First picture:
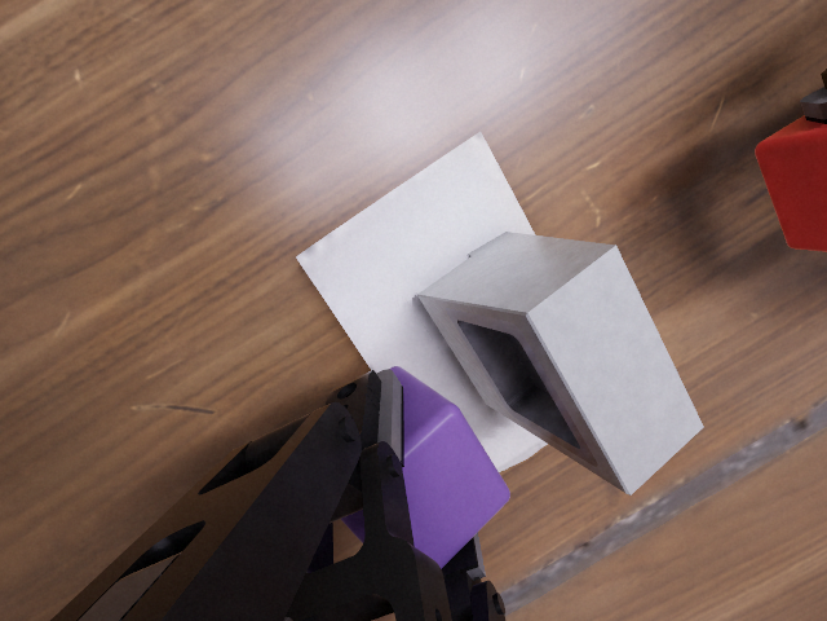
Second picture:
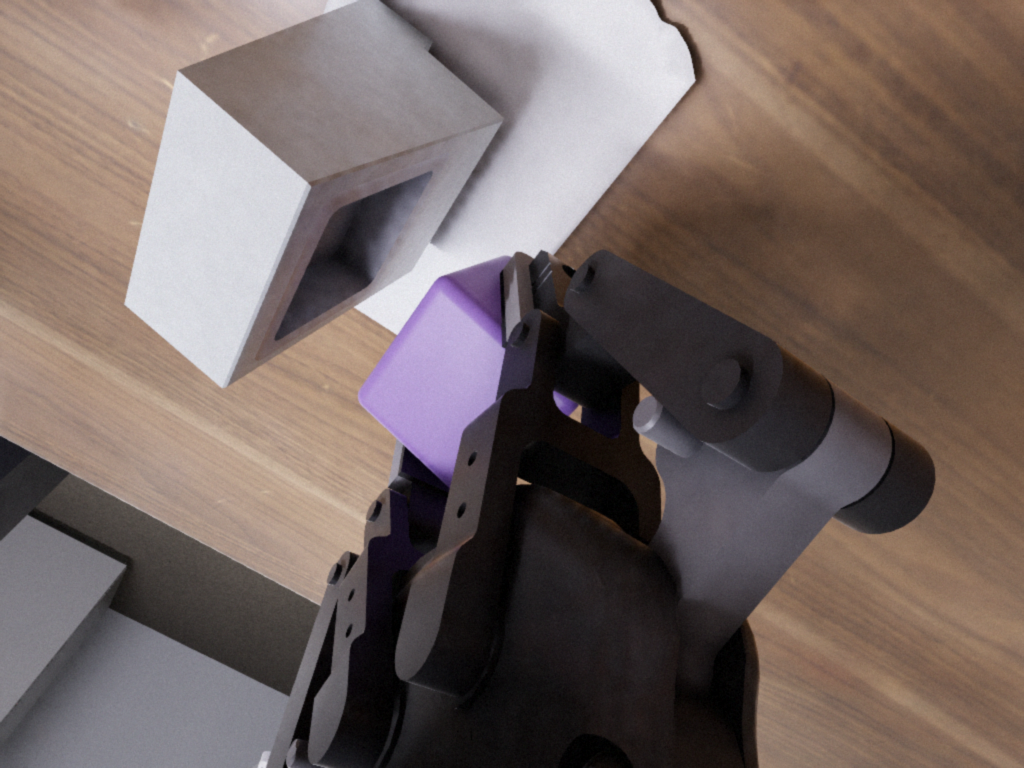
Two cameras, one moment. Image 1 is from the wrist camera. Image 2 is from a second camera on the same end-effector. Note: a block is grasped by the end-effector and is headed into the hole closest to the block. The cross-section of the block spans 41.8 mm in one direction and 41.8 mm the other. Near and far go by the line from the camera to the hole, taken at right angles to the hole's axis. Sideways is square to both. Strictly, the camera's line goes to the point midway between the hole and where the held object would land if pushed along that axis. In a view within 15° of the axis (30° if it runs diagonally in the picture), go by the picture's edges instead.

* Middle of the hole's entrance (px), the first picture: (512, 378)
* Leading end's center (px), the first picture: (452, 424)
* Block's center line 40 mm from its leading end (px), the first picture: (355, 511)
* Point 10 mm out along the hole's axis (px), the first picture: (490, 396)
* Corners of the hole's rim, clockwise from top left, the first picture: (454, 319), (515, 335), (583, 452), (510, 408)
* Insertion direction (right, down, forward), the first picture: [0.80, -0.57, 0.20]
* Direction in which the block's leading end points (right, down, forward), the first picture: [0.76, -0.59, 0.27]
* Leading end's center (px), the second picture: (432, 320)
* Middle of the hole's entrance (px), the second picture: (355, 254)
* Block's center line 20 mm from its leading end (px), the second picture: (489, 372)
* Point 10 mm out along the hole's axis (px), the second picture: (385, 279)
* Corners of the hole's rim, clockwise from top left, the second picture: (333, 210), (436, 168), (371, 284), (271, 344)
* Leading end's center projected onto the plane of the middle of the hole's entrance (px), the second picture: (356, 254)
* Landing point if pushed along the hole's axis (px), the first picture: (511, 377)

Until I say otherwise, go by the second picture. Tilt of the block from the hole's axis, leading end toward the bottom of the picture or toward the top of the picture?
Up

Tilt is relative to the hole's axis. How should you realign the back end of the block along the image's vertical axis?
Tilt it up

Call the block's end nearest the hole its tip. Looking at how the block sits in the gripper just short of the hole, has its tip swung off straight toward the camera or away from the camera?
Its tip has swung 4° away from the camera.

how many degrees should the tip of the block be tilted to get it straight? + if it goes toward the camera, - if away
+4°

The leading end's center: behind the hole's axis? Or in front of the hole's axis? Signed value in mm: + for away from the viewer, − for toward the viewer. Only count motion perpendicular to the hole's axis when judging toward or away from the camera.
0.6

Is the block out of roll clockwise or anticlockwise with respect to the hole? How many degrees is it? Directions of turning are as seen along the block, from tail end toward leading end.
Clockwise, 10°
